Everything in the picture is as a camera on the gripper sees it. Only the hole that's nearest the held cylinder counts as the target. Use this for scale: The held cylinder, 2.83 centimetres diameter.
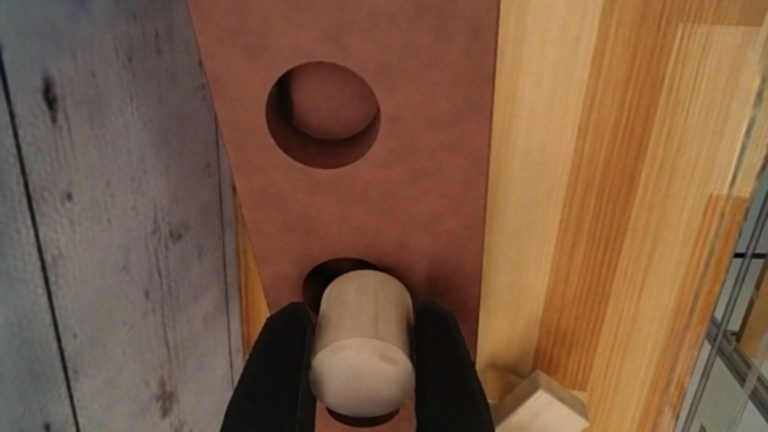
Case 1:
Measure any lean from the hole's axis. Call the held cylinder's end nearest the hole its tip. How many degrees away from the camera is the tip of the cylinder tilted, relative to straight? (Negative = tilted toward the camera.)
6°
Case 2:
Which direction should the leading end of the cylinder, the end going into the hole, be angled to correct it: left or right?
left
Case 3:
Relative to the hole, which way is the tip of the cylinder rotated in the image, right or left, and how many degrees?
Right, 2 degrees
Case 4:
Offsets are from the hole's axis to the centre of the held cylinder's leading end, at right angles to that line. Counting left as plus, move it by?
6.3 mm
